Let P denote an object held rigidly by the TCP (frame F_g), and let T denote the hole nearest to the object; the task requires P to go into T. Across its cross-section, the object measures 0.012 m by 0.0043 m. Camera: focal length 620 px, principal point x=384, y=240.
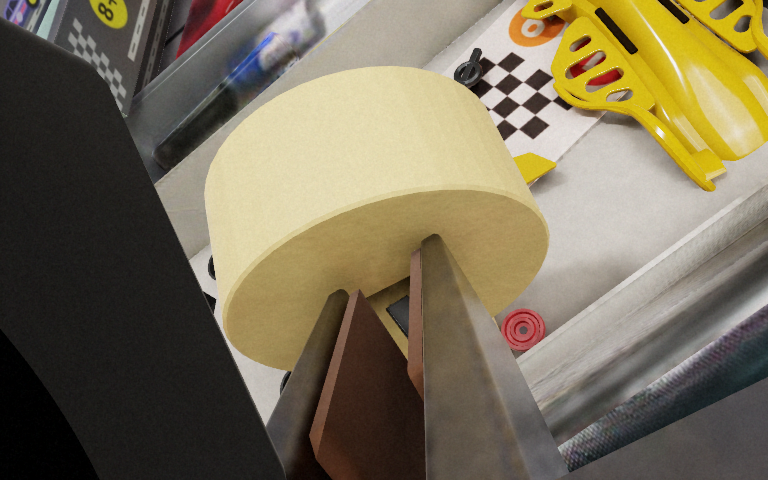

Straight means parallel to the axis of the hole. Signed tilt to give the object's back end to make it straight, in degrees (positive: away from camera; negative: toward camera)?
-9°
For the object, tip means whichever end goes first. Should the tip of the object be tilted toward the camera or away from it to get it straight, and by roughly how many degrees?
Away from the camera, 9°
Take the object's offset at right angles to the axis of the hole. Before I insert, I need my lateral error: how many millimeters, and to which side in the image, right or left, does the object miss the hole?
3.6 mm, right
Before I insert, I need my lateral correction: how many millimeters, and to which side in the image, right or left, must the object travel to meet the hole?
3.6 mm, left
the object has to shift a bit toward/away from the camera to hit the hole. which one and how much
away, 4.2 mm
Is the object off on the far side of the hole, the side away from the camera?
No
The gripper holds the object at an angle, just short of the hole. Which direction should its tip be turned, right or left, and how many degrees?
Right, 6 degrees
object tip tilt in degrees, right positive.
-6
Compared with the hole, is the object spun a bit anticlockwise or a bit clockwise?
clockwise
